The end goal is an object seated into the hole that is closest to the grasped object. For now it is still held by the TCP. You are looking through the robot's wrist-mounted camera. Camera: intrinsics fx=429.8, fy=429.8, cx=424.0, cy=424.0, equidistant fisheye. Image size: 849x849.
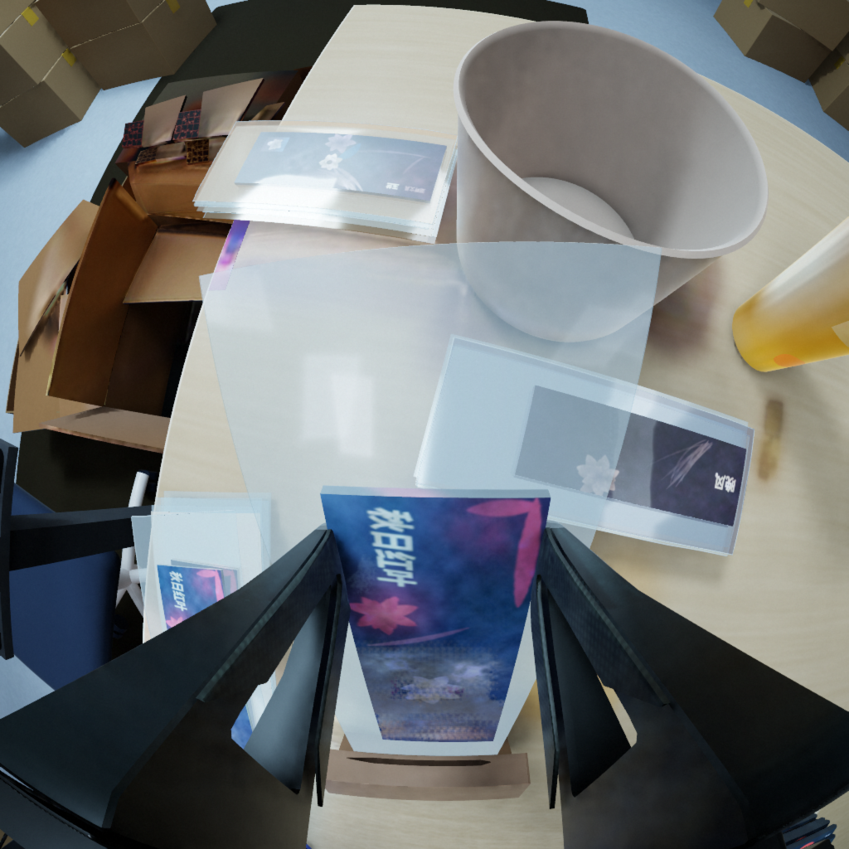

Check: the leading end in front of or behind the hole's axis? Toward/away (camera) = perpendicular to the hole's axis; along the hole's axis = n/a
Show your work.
Leading end at [425, 755], hole at [418, 762]
Gap along the axis ≈ 8.2 mm
Pushed straight in, it lands at [425, 759]
Its miss has a component of 2.9 px away from the viewer
Scale that way ≈ 1.72 px/mm
Offset = 2.9 / 1.72 = 1.7 mm
So: behind
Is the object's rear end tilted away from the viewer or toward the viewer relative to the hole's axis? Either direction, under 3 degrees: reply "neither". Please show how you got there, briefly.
Leading end at [425, 755]
50 mm back along its center line: [425, 720]
If it were straight, that would be at [425, 719]
The difference has a component of 0.8 px toward the viewer
At about 2.15 px/mm, that's 0.8 / 2.15 = 0.4 mm
Its rear end leans asin(0.4 / 50) = 0° that way
So: neither
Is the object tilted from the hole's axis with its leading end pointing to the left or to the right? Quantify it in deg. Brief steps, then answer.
Leading end at [425, 755]
50 mm back along its center line: [425, 720]
If it were straight, that would be at [425, 719]
The difference has a component of 0.3 px to the right
At about 2.53 px/mm, that's 0.3 / 2.53 = 0.1 mm
Its rear end leans asin(0.1 / 50) = 0° that way
So: 0 degrees
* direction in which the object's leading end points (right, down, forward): [0.00, 0.88, 0.48]
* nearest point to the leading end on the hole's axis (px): [418, 758]
